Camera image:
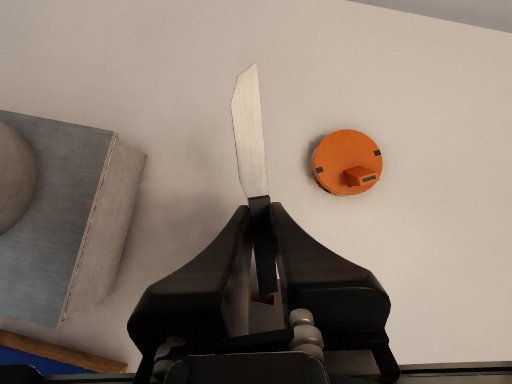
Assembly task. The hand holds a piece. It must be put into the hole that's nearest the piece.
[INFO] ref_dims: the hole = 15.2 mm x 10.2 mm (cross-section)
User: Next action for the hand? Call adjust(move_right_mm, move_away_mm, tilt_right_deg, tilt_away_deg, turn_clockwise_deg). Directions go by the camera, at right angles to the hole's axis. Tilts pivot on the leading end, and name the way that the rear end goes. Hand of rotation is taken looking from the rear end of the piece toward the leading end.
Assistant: adjust(-2.2, 0.1, 14, 10, 13)
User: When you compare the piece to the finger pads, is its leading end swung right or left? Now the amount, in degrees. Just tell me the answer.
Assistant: Right, 1°
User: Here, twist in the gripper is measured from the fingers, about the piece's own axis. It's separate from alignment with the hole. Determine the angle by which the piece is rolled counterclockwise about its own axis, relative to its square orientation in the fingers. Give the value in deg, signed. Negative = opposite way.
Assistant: 11
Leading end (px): (267, 290)
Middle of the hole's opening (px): (262, 297)
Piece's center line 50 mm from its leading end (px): (260, 216)
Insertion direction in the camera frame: [-0.17, 0.98, 0.14]
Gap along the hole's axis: 6.2 mm
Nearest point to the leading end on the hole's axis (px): (264, 289)
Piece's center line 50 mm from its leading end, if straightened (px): (282, 213)
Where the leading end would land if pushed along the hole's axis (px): (265, 298)
